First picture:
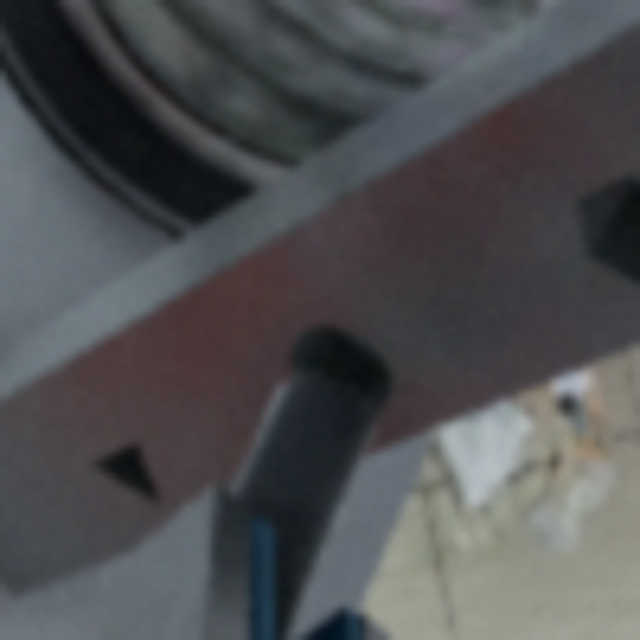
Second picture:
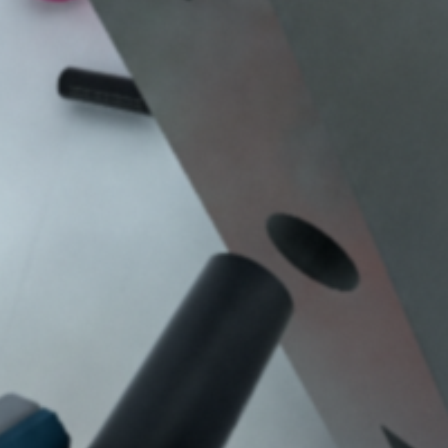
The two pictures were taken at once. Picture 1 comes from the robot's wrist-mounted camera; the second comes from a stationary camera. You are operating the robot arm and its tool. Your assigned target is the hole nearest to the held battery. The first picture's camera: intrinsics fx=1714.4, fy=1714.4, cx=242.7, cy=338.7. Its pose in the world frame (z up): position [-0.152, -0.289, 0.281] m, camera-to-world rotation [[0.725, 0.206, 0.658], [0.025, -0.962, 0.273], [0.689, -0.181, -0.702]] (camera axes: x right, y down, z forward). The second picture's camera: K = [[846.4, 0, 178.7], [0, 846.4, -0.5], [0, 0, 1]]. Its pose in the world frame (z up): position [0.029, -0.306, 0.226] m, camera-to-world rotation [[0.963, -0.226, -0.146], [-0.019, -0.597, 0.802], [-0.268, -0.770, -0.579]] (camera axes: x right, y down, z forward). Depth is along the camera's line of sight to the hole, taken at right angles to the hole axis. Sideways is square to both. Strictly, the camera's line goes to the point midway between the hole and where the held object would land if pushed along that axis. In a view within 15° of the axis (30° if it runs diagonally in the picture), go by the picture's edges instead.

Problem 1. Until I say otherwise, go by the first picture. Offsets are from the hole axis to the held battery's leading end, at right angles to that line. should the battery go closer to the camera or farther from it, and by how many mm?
farther from the camera, 6.0 mm
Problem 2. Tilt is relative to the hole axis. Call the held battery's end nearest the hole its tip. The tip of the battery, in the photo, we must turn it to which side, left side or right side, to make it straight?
right
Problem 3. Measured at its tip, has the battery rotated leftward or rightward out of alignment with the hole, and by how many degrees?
Leftward, 9°
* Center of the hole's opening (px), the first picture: [340, 372]
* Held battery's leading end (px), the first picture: [330, 401]
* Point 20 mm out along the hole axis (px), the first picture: [274, 462]
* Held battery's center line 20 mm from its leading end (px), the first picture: [281, 512]
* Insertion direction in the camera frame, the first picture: [0.49, -0.60, 0.63]
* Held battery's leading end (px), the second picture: [254, 278]
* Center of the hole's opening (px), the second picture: [311, 252]
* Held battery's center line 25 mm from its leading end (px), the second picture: [163, 436]
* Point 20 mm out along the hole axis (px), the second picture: [235, 361]
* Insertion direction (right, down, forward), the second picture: [0.61, -0.60, 0.52]
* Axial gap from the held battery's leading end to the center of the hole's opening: 10.4 mm
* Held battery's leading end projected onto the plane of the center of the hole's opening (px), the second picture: [293, 224]
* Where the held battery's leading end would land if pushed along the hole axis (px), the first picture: [364, 355]
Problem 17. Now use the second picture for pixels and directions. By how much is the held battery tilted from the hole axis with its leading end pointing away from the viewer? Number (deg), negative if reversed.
8
